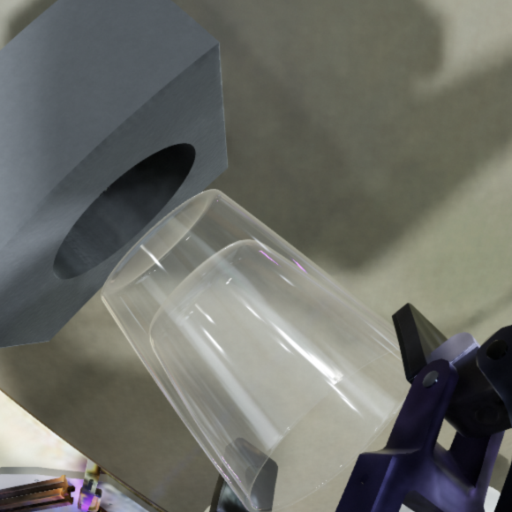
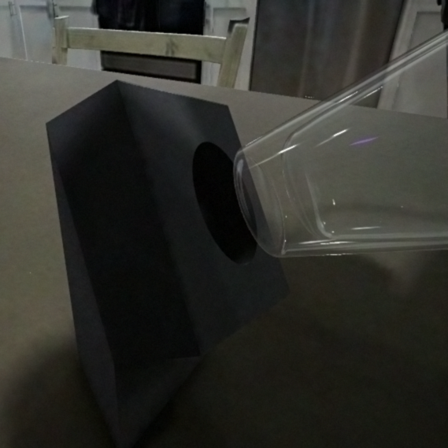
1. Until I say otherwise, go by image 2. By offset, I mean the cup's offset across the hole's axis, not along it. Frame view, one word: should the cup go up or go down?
up
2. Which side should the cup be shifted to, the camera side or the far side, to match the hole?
The camera side, 1 mm.
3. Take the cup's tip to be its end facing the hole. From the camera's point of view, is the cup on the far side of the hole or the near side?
The far side
